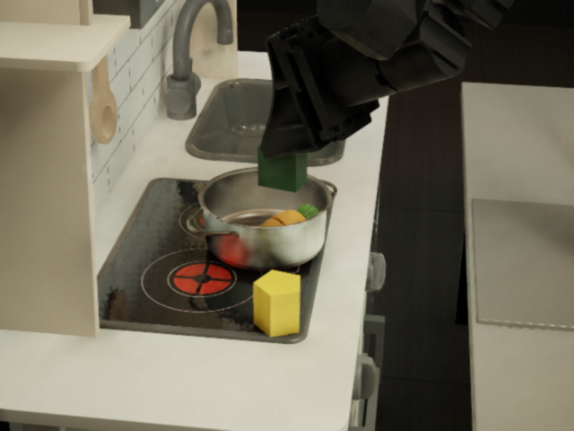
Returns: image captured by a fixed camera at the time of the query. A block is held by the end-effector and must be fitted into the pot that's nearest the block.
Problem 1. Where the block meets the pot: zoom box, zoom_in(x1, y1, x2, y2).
zoom_in(160, 70, 420, 330)
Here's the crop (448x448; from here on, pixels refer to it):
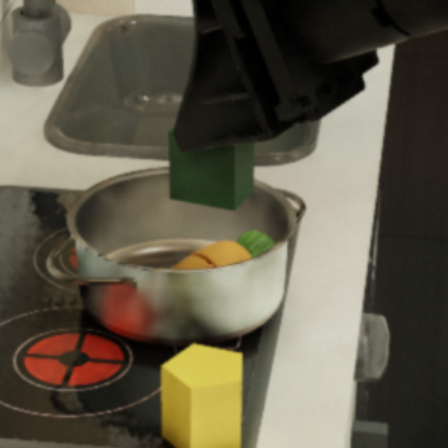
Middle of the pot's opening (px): (182, 215)
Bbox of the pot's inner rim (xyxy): [73, 168, 290, 267]
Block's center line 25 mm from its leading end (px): (211, 151)
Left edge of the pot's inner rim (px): (72, 215)
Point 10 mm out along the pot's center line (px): (182, 198)
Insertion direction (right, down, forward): [-0.01, 0.88, 0.47]
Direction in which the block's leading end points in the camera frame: [0.01, 0.88, 0.47]
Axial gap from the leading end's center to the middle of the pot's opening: 16 mm
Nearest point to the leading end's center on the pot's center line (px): (182, 188)
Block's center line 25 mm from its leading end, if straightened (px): (212, 151)
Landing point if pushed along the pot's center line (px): (211, 222)

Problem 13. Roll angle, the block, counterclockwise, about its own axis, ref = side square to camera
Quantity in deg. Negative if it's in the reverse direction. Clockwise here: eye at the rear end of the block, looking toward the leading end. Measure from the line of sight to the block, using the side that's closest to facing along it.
-23.2

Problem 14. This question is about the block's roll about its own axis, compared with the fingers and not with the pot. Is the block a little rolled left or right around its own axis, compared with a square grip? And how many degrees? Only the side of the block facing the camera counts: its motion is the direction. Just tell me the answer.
Right, 10.9 degrees

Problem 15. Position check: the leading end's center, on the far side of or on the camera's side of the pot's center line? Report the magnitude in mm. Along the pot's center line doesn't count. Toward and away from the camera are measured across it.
Camera's side, 7 mm

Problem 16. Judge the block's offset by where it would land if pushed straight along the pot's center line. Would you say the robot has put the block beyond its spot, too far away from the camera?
No
